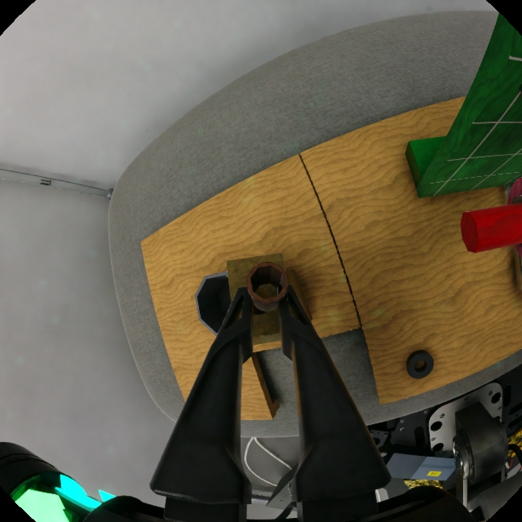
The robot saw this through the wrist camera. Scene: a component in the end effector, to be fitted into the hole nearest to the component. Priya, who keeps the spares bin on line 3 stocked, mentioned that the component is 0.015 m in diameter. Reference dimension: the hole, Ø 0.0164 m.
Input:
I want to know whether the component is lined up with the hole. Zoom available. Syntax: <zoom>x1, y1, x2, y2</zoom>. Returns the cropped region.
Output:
<zoom>190, 210, 340, 360</zoom>
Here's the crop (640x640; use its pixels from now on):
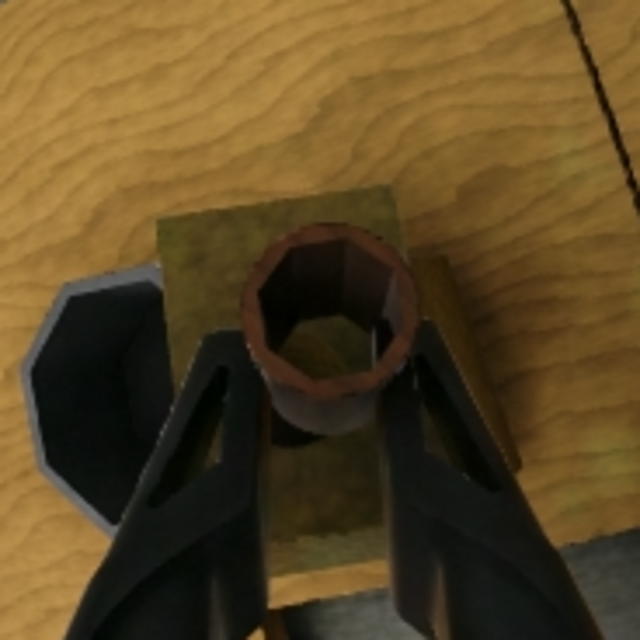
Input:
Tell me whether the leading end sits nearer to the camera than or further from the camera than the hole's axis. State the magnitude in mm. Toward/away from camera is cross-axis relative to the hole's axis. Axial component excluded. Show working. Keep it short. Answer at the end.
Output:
Leading end at [328, 368], hole at [289, 388]
Gap along the axis ≈ 21.1 mm
Pushed straight in, it lands at [327, 426]
Its miss has a component of 38.9 px nearer to the camera
Scale that way ≈ 7.16 px/mm
Offset = 38.9 / 7.16 = 5.4 mm
So: 5.4 mm nearer
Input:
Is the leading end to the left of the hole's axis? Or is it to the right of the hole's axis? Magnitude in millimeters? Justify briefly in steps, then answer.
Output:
Leading end at [328, 368], hole at [289, 388]
Gap along the axis ≈ 21.1 mm
Pushed straight in, it lands at [327, 426]
Its miss has a component of 37.1 px to the right
Scale that way ≈ 7.62 px/mm
Offset = 37.1 / 7.62 = 4.9 mm
So: 4.9 mm right
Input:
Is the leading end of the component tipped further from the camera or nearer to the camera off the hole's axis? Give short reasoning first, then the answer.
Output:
Leading end at [328, 368]
30 mm back along its center line: [330, 308]
If it were straight, that would be at [332, 239]
The difference has a component of 65.4 px nearer to the camera
At about 10.71 px/mm, that's 65.4 / 10.71 = 6.1 mm
Its rear end leans asin(6.1 / 30) = 12° that way, so its leading end points further from the camera
So: further
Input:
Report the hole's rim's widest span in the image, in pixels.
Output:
124
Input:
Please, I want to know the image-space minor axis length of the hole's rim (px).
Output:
115
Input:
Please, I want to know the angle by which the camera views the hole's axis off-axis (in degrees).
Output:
20
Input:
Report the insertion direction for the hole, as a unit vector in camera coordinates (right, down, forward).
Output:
[0.01, 0.50, 0.87]
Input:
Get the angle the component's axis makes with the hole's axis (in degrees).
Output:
12
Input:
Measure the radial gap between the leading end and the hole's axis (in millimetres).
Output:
7.3
